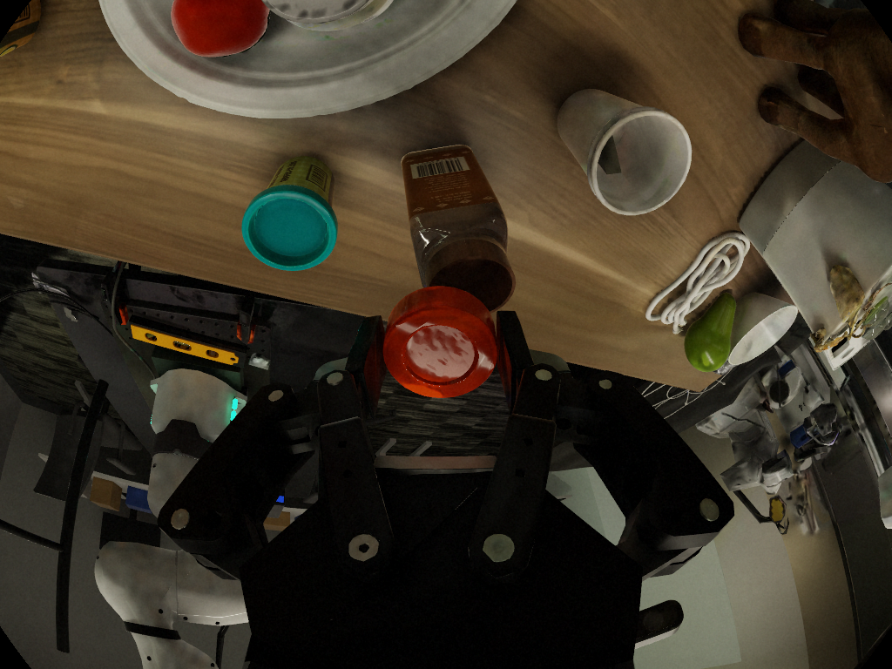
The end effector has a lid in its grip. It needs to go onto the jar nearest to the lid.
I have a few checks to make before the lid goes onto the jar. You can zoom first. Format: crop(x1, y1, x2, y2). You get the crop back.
crop(310, 180, 540, 410)
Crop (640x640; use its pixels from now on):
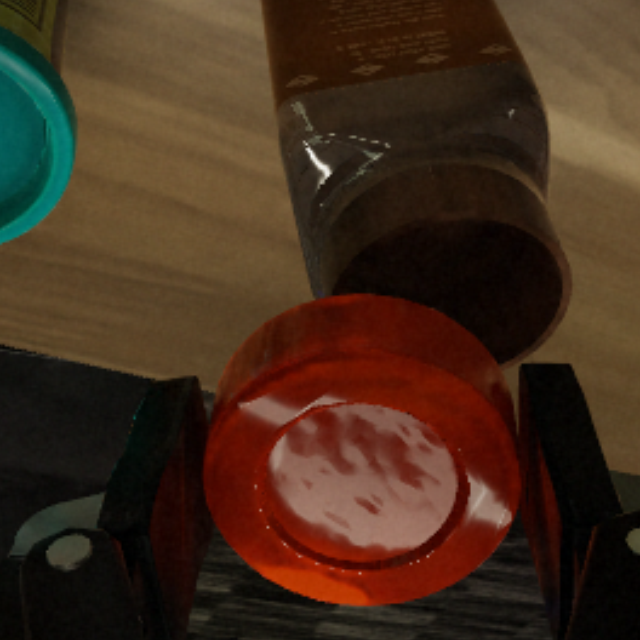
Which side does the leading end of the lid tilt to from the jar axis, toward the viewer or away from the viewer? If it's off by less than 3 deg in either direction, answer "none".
Away
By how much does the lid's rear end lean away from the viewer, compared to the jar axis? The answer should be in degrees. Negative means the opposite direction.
-20
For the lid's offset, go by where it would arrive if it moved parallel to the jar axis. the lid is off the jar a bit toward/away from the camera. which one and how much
away, 7 mm
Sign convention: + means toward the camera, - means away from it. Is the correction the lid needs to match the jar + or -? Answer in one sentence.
The correction is +.
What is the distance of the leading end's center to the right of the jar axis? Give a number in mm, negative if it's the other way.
-17
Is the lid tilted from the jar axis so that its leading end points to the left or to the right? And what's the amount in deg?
Right, 5 deg
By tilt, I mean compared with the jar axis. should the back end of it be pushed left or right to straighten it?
right
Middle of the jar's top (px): (452, 306)
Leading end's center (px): (363, 429)
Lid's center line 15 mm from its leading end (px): (361, 490)
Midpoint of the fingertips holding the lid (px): (363, 419)
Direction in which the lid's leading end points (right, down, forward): [0.01, -0.54, 0.84]
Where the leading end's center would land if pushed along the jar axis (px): (352, 362)
